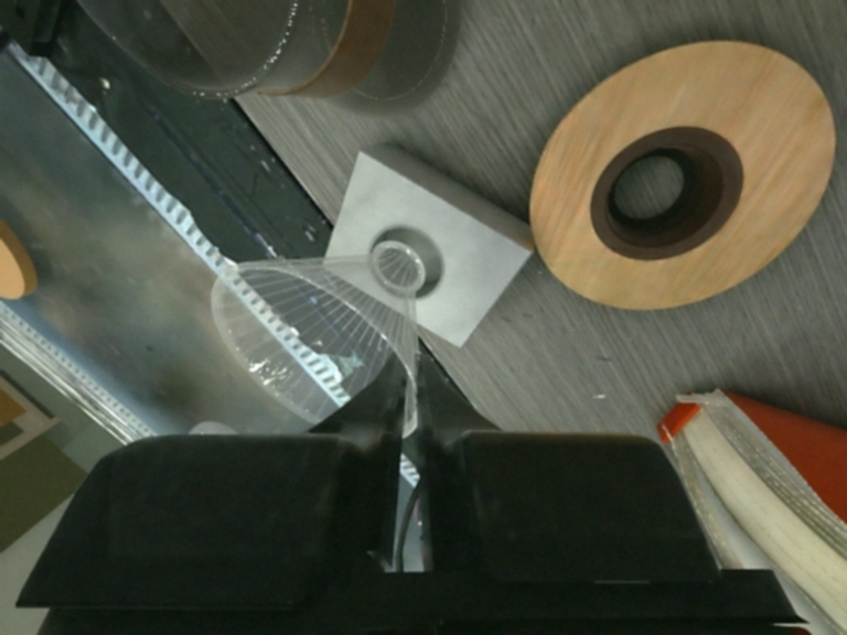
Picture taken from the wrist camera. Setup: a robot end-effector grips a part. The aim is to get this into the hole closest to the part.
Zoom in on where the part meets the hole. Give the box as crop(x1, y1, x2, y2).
crop(240, 160, 480, 400)
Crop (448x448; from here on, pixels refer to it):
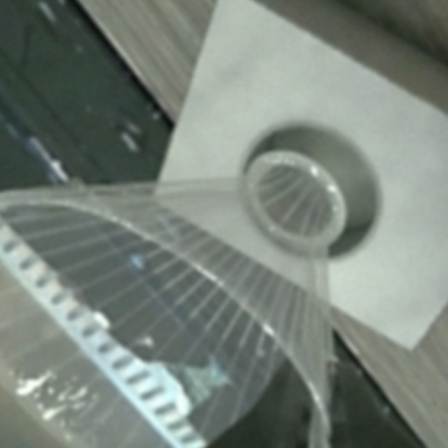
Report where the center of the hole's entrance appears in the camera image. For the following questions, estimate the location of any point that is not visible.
(307, 196)
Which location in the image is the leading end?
(295, 200)
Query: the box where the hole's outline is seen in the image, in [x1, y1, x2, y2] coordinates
[242, 126, 376, 259]
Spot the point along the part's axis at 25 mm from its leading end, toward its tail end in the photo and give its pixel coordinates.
(256, 246)
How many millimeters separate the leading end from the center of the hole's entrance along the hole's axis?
11.8 mm
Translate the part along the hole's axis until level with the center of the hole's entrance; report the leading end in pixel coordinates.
(308, 186)
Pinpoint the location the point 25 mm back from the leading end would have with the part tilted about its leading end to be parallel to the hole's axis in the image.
(264, 235)
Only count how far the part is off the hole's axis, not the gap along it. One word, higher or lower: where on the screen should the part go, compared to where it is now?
lower
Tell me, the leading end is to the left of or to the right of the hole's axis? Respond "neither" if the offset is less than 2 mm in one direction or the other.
neither
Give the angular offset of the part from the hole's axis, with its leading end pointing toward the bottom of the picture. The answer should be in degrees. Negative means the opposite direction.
-9
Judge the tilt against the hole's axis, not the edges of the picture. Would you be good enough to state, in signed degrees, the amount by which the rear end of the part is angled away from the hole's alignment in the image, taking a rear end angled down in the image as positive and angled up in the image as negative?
+9°
